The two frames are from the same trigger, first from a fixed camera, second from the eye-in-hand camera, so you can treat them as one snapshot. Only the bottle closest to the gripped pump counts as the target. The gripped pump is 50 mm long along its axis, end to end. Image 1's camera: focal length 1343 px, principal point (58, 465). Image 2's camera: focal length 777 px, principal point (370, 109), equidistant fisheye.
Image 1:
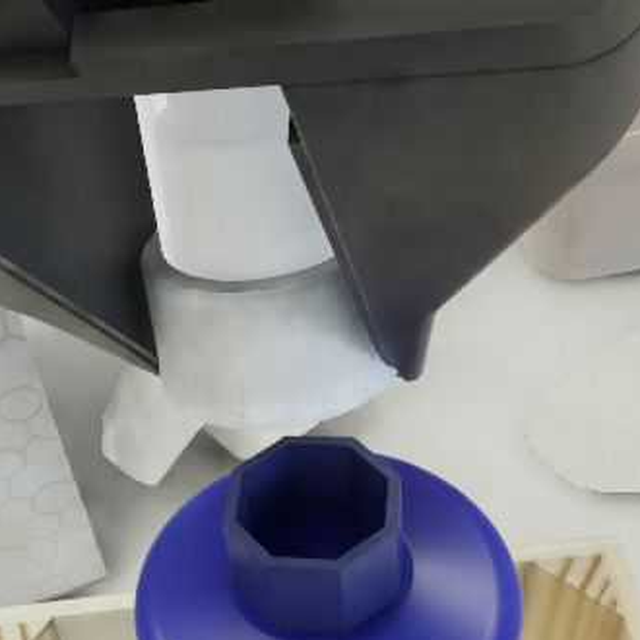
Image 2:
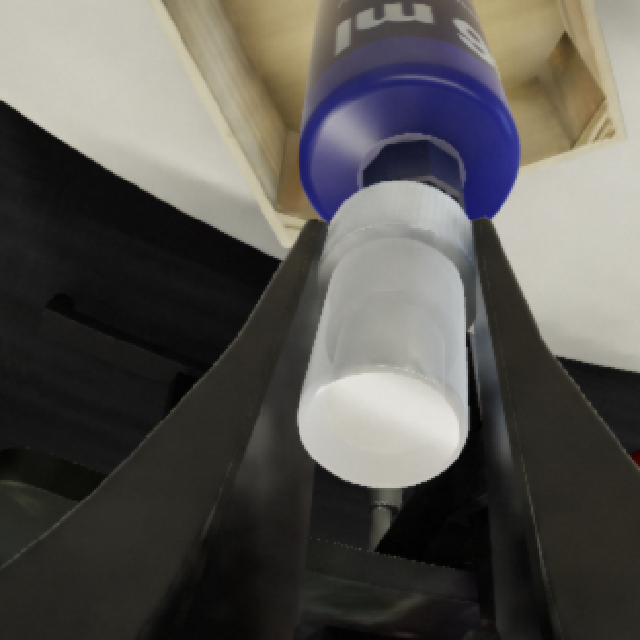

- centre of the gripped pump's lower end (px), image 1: (280, 362)
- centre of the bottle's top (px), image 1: (311, 499)
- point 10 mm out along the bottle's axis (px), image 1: (305, 444)
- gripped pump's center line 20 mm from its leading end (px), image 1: (258, 204)
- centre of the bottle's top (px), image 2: (415, 219)
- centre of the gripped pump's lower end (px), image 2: (401, 251)
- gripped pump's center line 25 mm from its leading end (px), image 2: (393, 325)
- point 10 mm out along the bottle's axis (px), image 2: (418, 250)
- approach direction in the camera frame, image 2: [-0.02, -0.49, 0.87]
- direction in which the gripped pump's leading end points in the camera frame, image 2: [0.08, -0.29, 0.95]
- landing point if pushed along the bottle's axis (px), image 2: (396, 196)
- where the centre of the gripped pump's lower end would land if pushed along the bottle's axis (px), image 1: (291, 460)
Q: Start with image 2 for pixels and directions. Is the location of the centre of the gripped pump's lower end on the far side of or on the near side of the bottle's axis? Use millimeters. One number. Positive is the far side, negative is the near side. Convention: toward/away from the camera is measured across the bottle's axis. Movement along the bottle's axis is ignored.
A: -6.1
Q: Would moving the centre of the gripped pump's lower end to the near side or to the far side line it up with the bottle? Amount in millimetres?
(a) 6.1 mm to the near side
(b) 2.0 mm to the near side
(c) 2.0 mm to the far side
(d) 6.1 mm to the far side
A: d
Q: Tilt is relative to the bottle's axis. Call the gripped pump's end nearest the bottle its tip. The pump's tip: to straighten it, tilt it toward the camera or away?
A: Toward, by 13°.
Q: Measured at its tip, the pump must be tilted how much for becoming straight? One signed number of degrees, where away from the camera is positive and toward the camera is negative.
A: -13°
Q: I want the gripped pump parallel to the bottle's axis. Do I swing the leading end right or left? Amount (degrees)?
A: 4° left
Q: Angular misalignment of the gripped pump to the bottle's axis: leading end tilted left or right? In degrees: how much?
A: 4° right
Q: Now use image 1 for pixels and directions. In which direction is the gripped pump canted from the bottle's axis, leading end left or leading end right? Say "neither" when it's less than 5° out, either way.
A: neither
